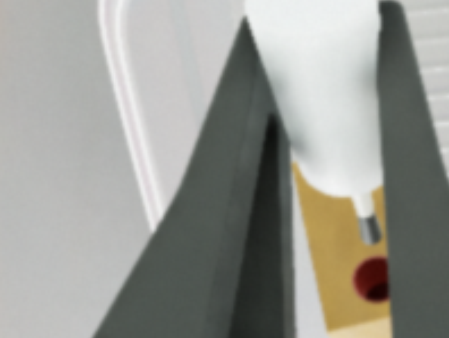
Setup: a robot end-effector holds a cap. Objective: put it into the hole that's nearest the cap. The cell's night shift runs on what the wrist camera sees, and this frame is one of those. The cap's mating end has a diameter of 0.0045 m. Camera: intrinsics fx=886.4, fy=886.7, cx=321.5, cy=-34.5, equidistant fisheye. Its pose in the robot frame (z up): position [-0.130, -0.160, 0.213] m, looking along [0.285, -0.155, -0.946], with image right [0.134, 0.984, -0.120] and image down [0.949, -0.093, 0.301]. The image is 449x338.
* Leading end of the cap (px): [371, 235]
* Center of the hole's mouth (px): [377, 279]
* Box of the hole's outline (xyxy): [354, 257, 401, 300]
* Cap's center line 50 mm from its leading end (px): [332, 84]
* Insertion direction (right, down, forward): [0.18, 0.65, 0.74]
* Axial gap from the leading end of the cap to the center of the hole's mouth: 17.5 mm
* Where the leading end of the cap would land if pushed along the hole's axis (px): [382, 266]
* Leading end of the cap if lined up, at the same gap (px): [367, 248]
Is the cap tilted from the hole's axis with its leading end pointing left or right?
Left
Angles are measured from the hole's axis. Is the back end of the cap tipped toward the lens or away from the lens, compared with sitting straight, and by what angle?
Away from the lens, 5°
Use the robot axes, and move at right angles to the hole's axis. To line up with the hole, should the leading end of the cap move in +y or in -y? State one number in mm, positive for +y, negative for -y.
-1.0
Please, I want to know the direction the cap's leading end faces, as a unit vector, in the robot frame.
[0.89, 0.00, -0.45]
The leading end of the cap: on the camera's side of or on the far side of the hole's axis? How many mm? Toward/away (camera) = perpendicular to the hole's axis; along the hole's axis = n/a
Far side, 2.5 mm
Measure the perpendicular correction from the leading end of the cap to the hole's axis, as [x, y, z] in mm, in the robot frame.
[1.5, -1.0, 2.5]
